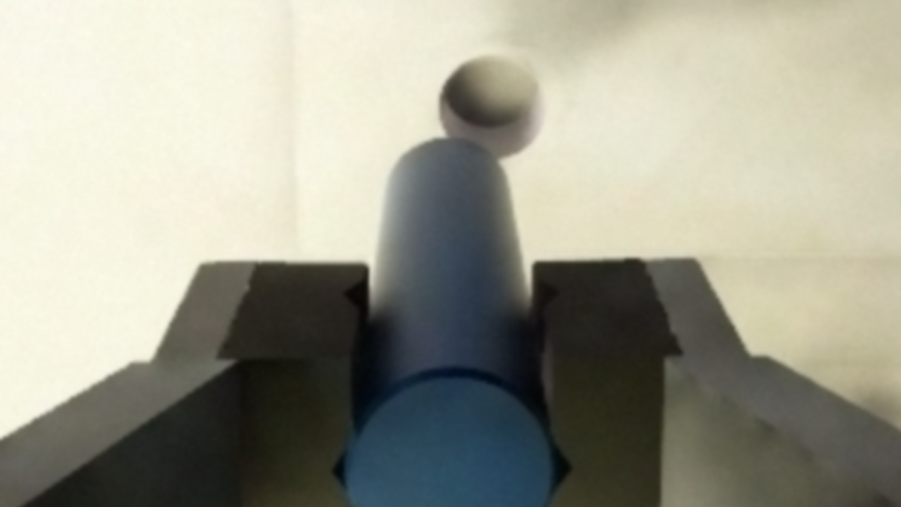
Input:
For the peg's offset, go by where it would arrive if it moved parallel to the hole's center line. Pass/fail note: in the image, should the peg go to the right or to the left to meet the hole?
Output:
To the right
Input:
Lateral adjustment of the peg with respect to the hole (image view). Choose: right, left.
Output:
Right
